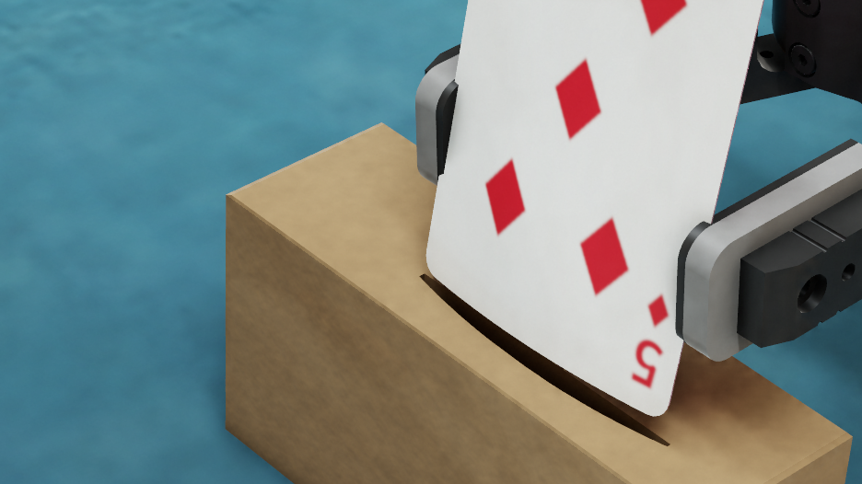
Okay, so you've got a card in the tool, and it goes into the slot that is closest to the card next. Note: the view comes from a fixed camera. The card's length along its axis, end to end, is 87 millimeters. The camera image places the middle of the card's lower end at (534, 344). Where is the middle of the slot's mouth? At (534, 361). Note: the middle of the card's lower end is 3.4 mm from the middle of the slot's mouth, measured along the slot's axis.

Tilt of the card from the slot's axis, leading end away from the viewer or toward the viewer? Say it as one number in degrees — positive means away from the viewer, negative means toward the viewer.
-10

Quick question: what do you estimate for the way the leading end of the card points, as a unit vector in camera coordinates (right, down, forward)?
[-0.16, 0.88, 0.45]

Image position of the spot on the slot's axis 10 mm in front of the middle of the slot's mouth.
(538, 311)

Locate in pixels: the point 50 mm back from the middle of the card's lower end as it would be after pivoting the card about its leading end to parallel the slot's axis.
(555, 81)

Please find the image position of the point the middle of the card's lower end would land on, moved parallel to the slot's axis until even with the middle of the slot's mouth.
(532, 360)
